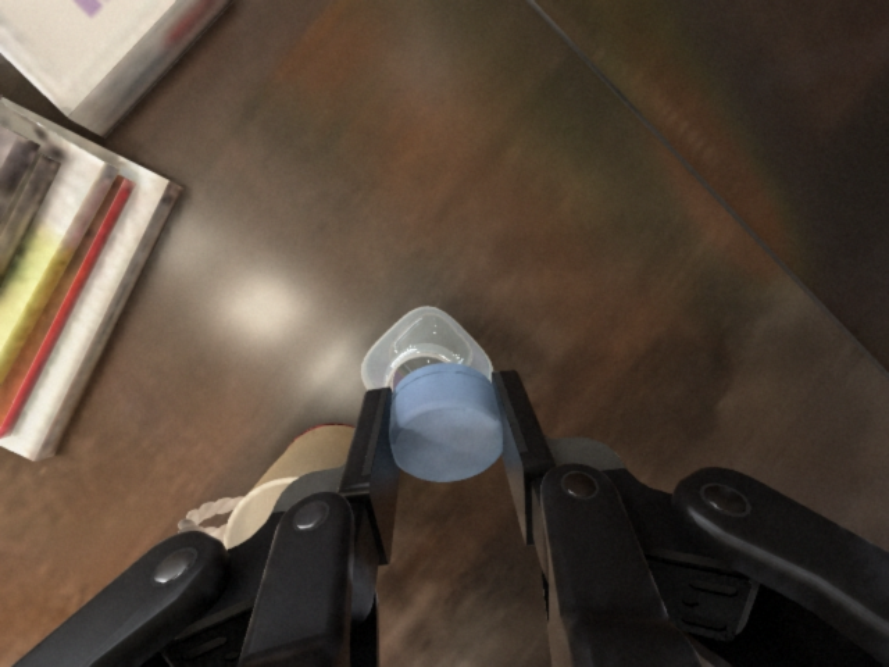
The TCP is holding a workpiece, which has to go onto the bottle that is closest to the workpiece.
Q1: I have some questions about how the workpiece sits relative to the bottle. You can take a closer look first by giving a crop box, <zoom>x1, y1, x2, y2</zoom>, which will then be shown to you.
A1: <zoom>330, 310, 560, 540</zoom>
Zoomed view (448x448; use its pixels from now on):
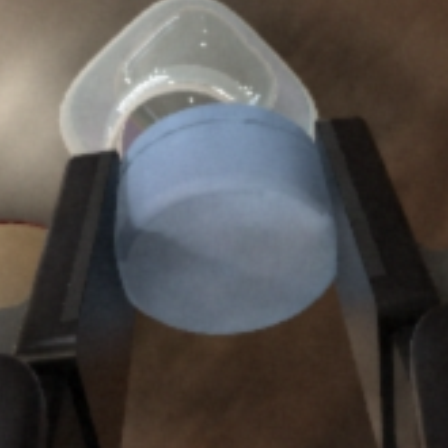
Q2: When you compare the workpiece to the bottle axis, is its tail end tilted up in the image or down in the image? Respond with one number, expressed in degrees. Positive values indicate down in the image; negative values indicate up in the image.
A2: +31
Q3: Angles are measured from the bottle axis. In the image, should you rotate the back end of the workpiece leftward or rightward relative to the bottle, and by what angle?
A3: Leftward, 3°
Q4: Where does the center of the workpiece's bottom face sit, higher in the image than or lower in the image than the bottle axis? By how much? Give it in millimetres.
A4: higher, 0.3 mm
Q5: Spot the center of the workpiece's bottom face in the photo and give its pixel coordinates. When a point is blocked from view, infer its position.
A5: (221, 182)
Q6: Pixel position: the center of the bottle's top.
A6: (183, 164)
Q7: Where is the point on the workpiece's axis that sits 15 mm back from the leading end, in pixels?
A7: (229, 263)
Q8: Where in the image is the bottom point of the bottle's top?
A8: (183, 241)
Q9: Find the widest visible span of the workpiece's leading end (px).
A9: 208 px
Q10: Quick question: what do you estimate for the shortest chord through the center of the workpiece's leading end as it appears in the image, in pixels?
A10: 151 px
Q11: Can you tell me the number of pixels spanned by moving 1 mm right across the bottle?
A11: 5.9
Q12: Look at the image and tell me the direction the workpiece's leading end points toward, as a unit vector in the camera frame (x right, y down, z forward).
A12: [-0.07, -0.54, 0.84]
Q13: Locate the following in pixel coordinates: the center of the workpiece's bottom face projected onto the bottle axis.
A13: (179, 185)
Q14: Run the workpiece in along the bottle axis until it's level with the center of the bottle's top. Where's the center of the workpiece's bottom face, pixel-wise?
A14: (219, 162)
